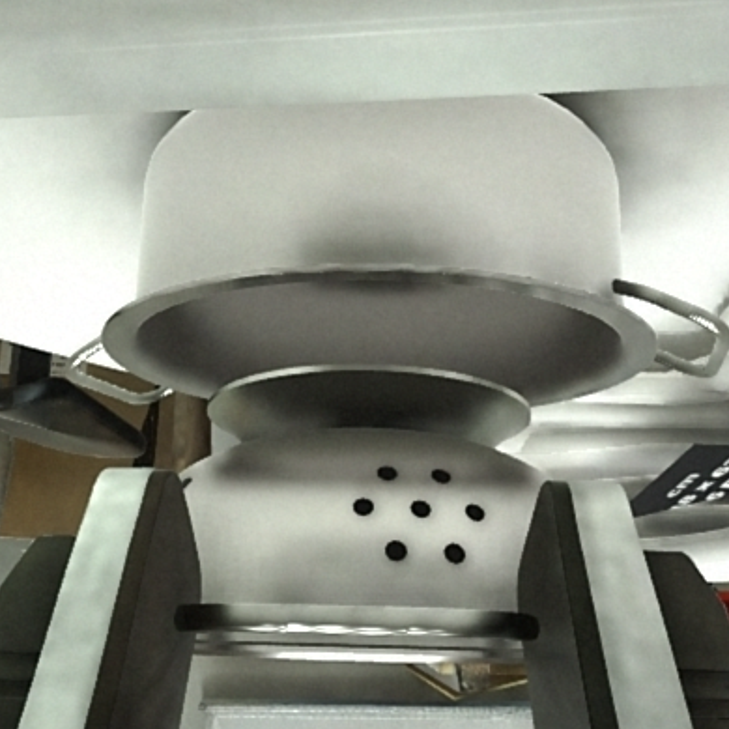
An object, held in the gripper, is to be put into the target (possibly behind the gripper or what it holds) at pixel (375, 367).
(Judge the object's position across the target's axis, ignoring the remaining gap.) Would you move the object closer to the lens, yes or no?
No

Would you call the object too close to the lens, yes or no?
Yes

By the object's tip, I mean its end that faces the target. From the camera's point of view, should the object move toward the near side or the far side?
Toward the far side.

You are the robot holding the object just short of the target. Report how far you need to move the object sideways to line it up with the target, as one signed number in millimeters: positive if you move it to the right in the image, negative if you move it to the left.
+1 mm

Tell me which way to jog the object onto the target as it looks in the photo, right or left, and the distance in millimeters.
Right, 1 millimeter

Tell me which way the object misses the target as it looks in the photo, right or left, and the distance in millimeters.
Left, 1 millimeter

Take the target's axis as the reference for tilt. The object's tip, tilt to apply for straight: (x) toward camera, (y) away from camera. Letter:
x

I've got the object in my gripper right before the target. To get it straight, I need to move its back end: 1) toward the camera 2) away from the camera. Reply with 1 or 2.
2
